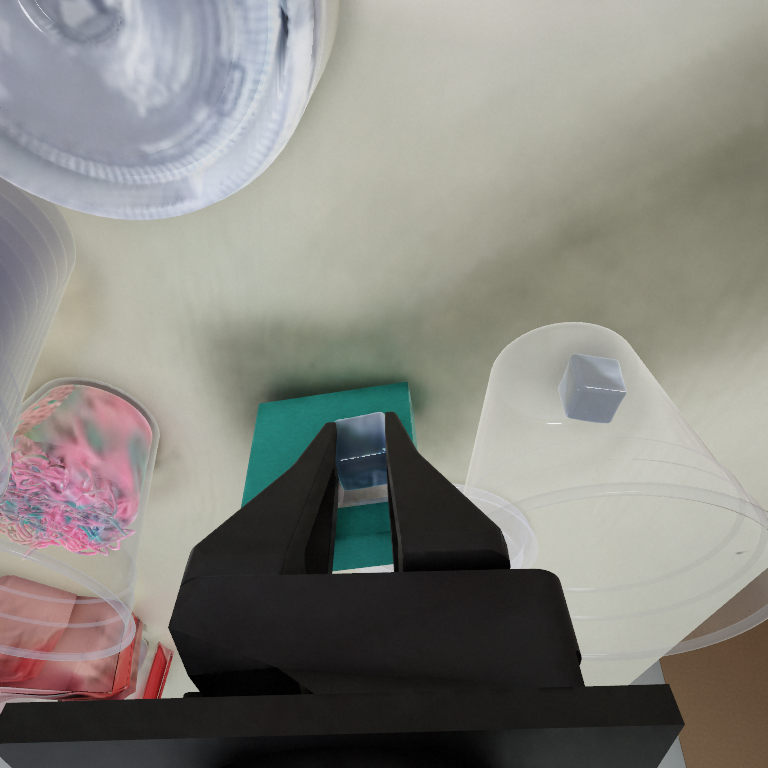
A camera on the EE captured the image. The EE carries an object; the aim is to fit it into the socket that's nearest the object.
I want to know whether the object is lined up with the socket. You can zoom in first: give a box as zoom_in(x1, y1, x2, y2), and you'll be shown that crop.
zoom_in(300, 400, 450, 550)
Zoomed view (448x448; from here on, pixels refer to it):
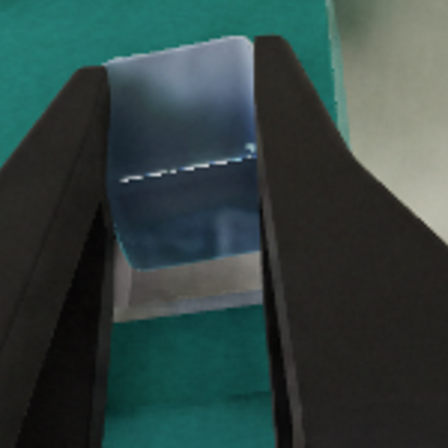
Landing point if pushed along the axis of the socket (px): (217, 232)
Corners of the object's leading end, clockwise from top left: (123, 149), (279, 121), (296, 251), (131, 280)
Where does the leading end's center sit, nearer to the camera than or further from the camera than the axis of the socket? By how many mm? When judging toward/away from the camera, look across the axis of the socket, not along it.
Nearer, 2.1 mm
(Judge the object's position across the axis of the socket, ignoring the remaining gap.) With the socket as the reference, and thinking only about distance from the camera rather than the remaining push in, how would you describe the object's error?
Closer to the camera than the target
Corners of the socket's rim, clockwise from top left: (108, 167), (282, 143), (290, 285), (104, 309)
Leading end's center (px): (207, 198)
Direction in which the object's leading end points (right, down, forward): [0.16, 0.65, 0.74]
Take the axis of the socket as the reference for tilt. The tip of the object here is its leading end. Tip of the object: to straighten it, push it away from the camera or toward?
Toward
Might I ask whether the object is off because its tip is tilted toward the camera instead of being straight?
No
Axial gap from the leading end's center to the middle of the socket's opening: 6.2 mm
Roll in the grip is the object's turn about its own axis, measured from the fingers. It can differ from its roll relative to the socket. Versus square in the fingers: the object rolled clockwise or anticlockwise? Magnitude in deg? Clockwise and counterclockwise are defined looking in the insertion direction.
Anticlockwise, 5 degrees
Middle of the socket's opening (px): (195, 224)
